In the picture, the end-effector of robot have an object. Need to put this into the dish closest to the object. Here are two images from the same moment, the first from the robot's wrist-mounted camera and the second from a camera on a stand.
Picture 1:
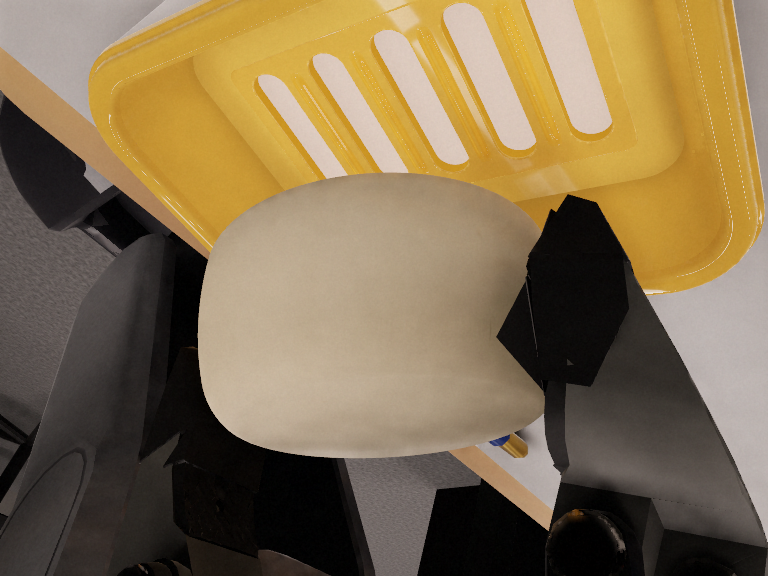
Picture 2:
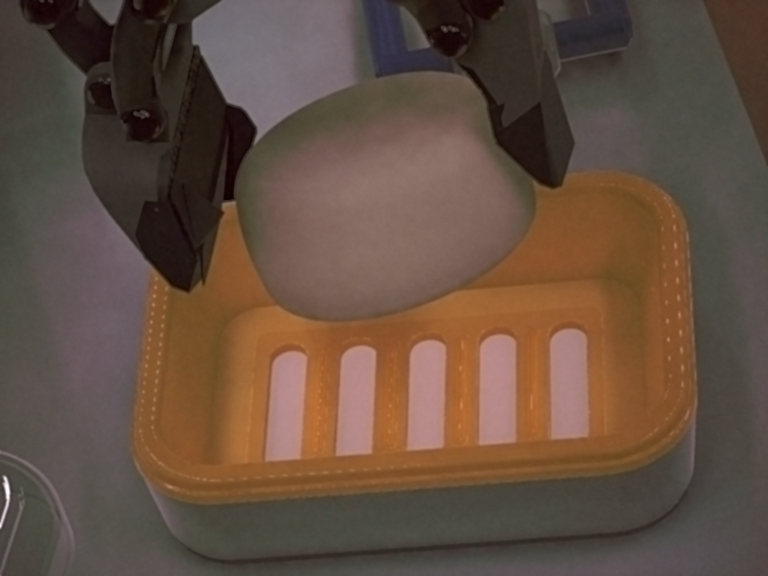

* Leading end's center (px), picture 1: [378, 262]
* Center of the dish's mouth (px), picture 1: [395, 185]
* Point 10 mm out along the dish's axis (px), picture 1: [382, 219]
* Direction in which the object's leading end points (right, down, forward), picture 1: [-0.05, -0.89, 0.45]
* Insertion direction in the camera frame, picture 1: [0.26, -0.78, 0.57]
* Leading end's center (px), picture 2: [404, 252]
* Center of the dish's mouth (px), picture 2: [410, 319]
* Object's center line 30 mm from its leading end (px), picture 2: [363, 140]
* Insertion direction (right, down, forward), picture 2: [0.15, 0.69, 0.71]
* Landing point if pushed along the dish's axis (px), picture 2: [415, 305]
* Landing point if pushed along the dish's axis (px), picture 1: [400, 201]

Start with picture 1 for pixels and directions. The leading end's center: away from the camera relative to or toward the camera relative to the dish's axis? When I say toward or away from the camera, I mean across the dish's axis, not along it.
Away

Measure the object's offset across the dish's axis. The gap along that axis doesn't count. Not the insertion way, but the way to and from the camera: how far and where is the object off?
4 mm too far from the camera

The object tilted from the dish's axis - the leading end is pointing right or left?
Left

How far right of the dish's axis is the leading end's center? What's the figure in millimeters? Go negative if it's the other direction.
2

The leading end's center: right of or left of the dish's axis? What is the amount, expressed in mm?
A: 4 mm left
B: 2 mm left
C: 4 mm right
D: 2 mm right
D

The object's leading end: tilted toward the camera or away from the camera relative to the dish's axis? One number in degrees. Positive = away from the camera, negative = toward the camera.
-6

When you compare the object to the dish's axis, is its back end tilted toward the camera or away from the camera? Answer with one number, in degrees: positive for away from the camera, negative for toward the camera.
6

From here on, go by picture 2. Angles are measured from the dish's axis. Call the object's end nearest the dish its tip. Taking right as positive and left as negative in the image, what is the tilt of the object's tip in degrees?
8°

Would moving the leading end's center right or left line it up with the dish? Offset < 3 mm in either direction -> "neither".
neither
